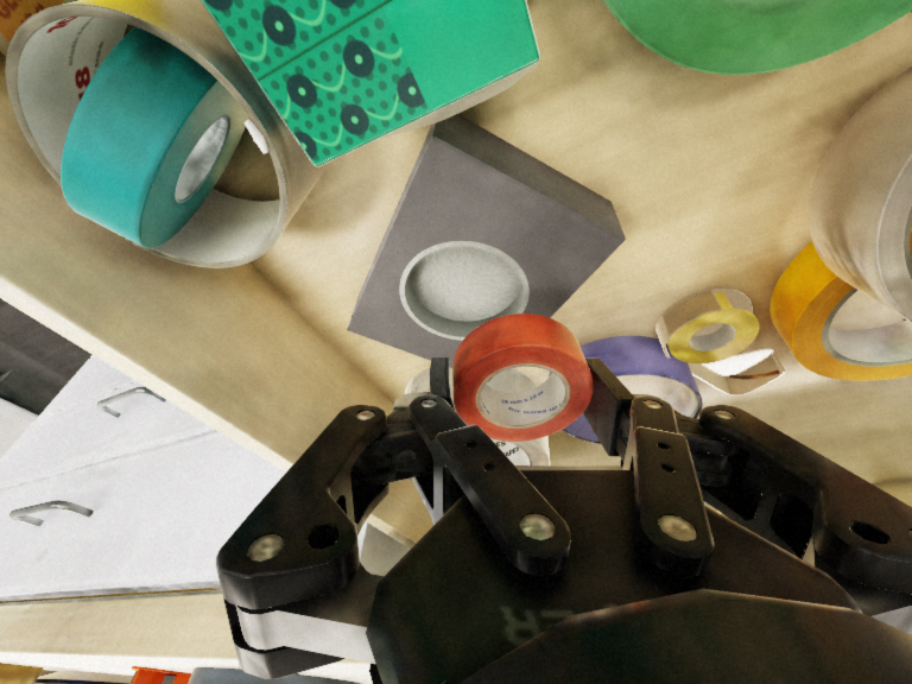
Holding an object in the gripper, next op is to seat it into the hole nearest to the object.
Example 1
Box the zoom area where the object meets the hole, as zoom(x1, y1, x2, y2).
zoom(320, 160, 670, 510)
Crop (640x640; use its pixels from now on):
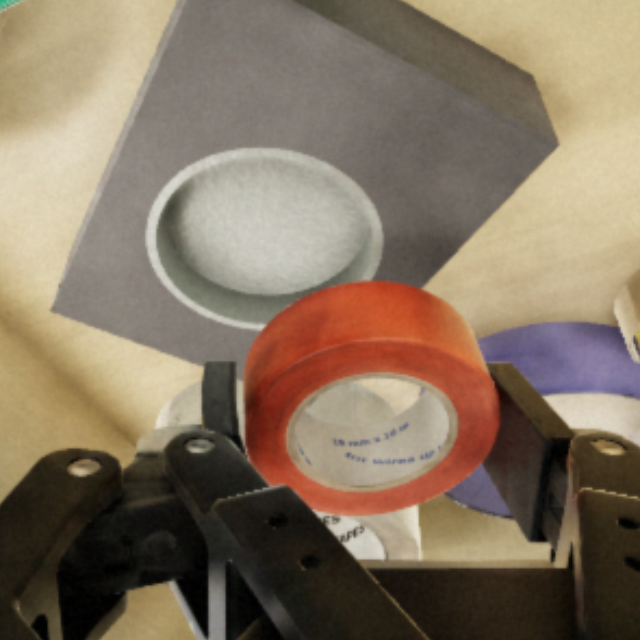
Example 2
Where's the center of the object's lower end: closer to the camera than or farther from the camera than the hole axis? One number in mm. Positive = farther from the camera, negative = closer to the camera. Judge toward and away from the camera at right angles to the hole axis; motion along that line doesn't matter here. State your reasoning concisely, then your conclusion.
Leading end at x=359, y=375, hole at x=263, y=249
Gap along the axis ≈ 32.2 mm
Pushed straight in, it lands at x=355, y=278
Its miss has a component of 29.0 px farther from the camera
Scale that way ≈ 2.94 px/mm
Offset = 29.0 / 2.94 = 9.9 mm
Answer: 9.9
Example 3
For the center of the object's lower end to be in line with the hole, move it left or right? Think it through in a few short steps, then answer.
Leading end at x=359, y=375, hole at x=263, y=249
Gap along the axis ≈ 32.2 mm
Pushed straight in, it lands at x=355, y=278
Its miss has a component of 92.0 px right
Scale that way ≈ 3.95 px/mm
Offset = 92.0 / 3.95 = 23.3 mm
Answer: left
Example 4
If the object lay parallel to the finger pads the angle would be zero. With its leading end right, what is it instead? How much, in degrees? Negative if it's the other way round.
0
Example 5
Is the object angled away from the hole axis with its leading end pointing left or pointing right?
left
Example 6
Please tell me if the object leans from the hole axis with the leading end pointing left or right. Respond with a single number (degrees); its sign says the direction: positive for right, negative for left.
-5
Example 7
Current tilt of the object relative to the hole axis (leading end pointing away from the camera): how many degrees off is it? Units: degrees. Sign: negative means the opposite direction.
8
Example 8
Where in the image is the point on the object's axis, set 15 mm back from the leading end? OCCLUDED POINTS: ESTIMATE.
x=368, y=423
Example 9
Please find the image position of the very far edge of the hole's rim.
x=267, y=324
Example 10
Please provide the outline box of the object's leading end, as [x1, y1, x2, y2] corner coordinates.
[243, 279, 477, 455]
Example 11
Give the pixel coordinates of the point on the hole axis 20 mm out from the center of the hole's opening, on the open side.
x=259, y=306
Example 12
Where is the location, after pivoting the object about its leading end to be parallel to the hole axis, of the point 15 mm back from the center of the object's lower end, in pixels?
x=362, y=429
